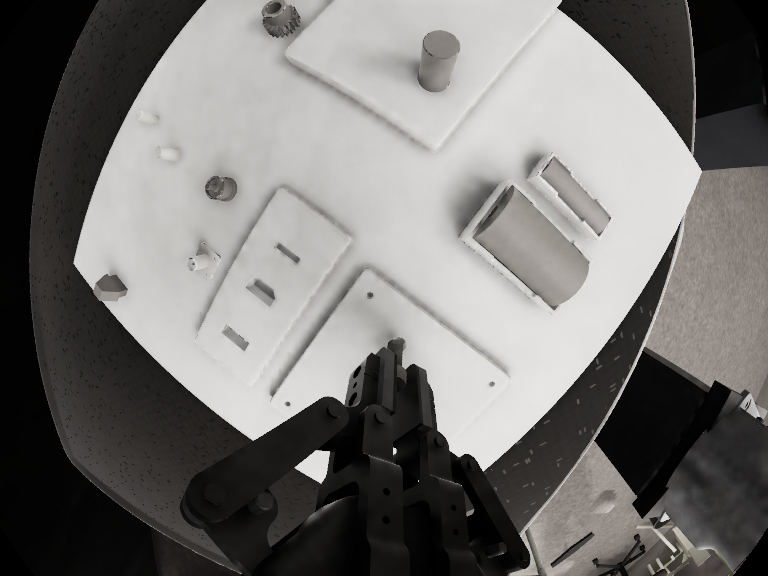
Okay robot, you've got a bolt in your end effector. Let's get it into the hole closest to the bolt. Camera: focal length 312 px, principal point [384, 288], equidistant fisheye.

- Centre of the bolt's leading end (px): [395, 344]
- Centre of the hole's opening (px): [398, 344]
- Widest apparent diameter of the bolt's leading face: 15 px
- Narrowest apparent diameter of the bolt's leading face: 11 px
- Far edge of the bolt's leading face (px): [395, 349]
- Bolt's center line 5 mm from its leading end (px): [394, 350]
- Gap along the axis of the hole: 6.1 mm
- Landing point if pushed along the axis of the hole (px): [395, 340]
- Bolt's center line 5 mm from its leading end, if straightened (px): [395, 348]
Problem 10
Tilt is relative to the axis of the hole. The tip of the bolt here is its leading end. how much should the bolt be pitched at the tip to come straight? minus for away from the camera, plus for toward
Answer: -21°
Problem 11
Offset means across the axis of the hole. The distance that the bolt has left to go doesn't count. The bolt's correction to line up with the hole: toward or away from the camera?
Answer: Away
